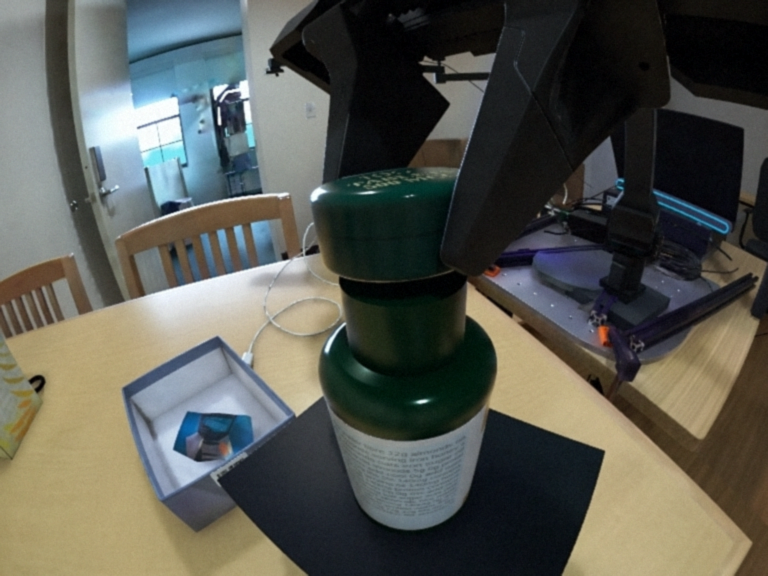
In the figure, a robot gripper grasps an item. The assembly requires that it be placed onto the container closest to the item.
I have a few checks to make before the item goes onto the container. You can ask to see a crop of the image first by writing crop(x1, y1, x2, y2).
crop(260, 80, 510, 330)
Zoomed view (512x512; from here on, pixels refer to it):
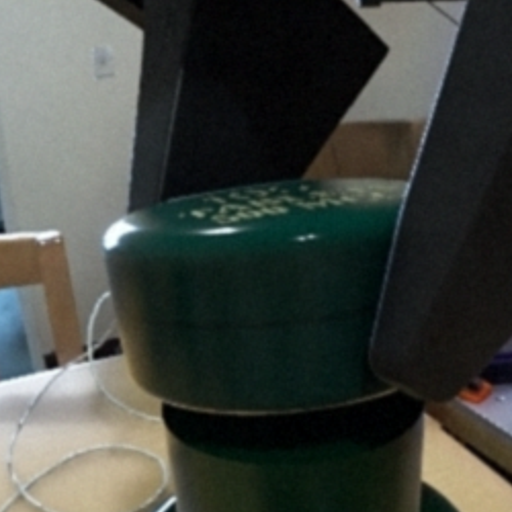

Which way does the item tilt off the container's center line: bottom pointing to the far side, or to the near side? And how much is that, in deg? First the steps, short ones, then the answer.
Bottom at [290, 346]
10 mm back along its center line: [282, 265]
If it were straight, that would be at [285, 266]
The difference has a component of 1.2 px to the far side
At about 2.31 px/mm, that's 1.2 / 2.31 = 0.5 mm
Its top leans asin(0.5 / 10) = 3° that way, so its bottom points to the near side
Answer: 3° to the near side

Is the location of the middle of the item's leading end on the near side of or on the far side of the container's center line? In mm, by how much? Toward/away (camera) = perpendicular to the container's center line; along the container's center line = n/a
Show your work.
Bottom at [290, 346], container at [292, 394]
Gap along the axis ≈ 4.2 mm
Pushed straight on, it lands at [292, 377]
Its miss has a component of 17.3 px to the far side
Scale that way ≈ 3.59 px/mm
Offset = 17.3 / 3.59 = 4.8 mm
Answer: 4.8 mm to the far side

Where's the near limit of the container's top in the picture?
[296, 466]

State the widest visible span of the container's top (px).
265

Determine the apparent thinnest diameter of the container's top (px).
120

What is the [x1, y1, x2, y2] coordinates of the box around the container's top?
[160, 344, 425, 465]

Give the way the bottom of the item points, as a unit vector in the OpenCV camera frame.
[0.12, 0.90, 0.43]

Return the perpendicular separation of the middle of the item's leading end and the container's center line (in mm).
4.8
